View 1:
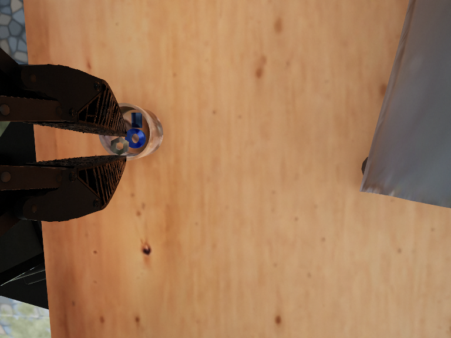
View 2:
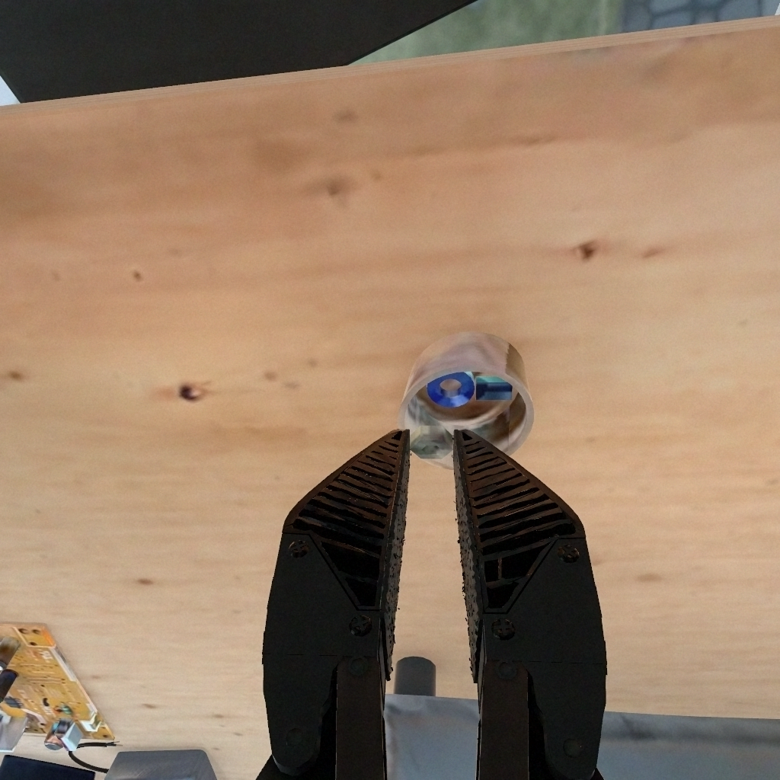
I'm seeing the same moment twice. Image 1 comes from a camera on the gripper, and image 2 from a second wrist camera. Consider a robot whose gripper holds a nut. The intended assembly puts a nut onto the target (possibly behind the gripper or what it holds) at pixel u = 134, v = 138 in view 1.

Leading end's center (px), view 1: [120, 146]
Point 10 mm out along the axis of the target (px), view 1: [128, 137]
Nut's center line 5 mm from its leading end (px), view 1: [119, 146]
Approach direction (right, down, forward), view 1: [0.12, -0.08, 0.99]
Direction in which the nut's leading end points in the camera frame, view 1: [-0.19, -0.08, 0.98]
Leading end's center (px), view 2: [431, 435]
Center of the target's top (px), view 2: [450, 388]
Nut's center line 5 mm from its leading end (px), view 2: [431, 449]
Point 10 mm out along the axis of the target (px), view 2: [451, 407]
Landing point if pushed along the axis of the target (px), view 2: [432, 390]
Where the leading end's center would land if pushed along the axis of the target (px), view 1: [135, 146]
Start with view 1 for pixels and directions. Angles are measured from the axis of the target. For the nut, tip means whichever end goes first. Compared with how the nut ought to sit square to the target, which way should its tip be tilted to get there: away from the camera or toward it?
Toward it
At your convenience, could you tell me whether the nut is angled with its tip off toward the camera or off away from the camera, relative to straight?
Away
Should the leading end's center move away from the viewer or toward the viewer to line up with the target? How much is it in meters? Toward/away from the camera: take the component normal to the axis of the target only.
Away, 0.001 m
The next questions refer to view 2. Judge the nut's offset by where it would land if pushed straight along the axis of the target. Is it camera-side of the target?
No.
